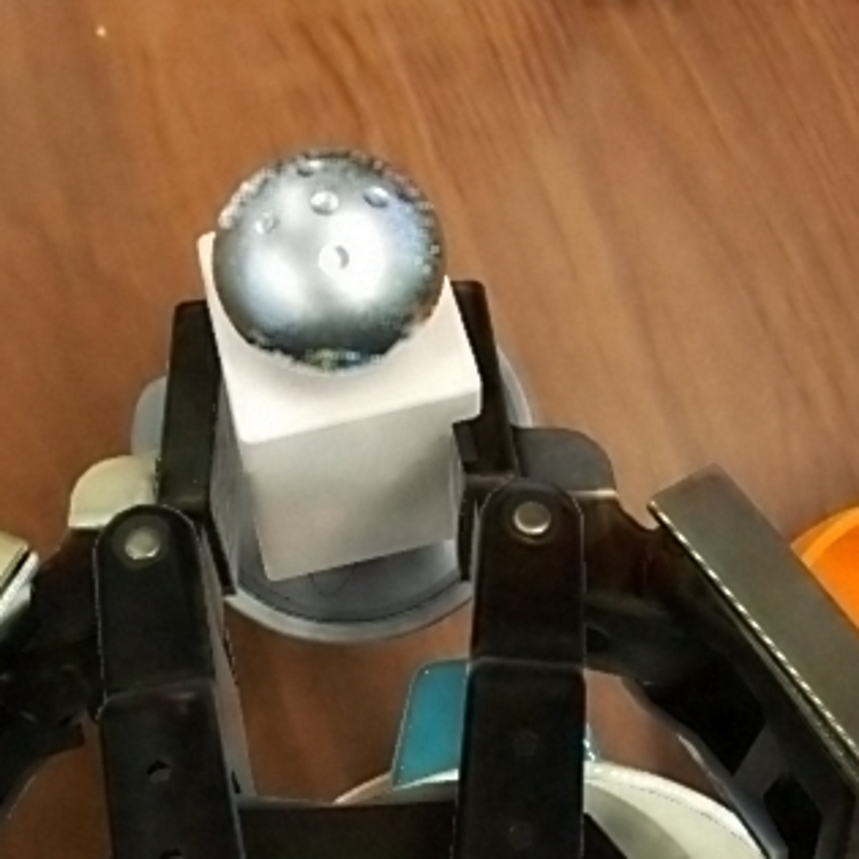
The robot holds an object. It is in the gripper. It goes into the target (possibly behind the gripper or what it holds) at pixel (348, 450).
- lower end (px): (348, 461)
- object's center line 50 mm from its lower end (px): (335, 329)
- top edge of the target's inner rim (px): (347, 286)
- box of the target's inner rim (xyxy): [177, 290, 518, 621]
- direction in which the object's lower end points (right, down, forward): [0.06, 0.31, 0.95]
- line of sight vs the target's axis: 11°
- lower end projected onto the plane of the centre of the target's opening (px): (348, 466)
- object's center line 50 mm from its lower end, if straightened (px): (348, 386)

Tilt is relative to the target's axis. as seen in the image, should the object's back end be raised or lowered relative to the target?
it should be lowered.

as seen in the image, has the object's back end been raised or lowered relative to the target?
it's been raised.

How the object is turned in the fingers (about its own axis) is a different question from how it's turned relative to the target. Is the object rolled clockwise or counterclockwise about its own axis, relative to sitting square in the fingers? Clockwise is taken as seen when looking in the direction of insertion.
counterclockwise

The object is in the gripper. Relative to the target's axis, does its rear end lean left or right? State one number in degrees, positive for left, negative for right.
2

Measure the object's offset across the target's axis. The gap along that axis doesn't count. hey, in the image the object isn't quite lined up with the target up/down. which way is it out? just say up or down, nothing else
down

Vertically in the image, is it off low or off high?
Low
